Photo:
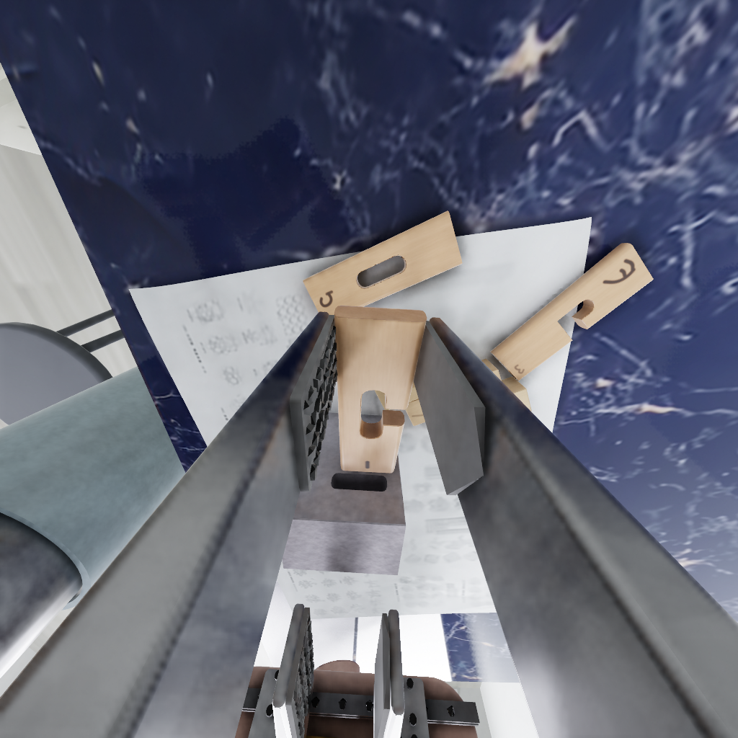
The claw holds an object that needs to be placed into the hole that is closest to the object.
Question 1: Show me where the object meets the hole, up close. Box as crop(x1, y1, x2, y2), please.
crop(190, 260, 510, 580)
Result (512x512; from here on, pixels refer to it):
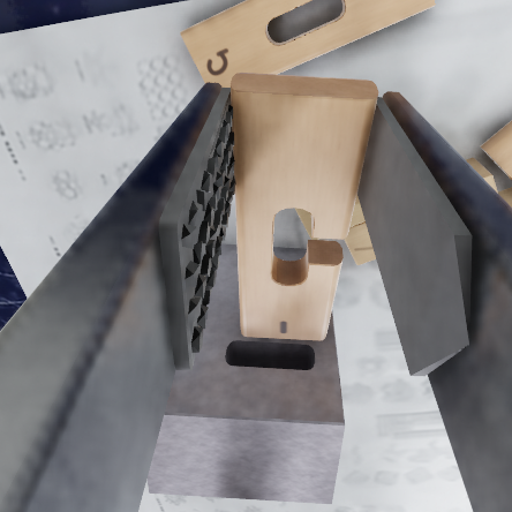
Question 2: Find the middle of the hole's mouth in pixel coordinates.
(270, 354)
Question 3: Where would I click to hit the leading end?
(283, 327)
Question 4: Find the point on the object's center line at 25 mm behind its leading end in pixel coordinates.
(287, 282)
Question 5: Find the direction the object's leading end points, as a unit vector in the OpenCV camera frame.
[-0.05, 0.77, 0.63]
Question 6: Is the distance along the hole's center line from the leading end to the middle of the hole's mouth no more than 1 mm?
no
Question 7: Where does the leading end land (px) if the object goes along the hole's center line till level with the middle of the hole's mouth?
(282, 351)
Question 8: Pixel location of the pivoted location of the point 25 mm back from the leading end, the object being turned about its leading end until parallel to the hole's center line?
(287, 266)
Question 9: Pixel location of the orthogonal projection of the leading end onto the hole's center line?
(271, 330)
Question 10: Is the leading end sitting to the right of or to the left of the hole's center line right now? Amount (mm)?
4.0 mm right
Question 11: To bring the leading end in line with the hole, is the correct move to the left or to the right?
left
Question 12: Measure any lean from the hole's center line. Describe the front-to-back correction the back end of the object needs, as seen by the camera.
Leaning away from the camera
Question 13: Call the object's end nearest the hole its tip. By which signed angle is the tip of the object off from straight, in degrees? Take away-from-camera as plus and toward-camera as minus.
+15°
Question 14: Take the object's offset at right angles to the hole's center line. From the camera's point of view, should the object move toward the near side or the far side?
Toward the near side.
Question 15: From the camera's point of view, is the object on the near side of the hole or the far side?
The far side.
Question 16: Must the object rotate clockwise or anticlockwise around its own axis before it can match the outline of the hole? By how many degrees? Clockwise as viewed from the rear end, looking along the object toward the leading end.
1° clockwise
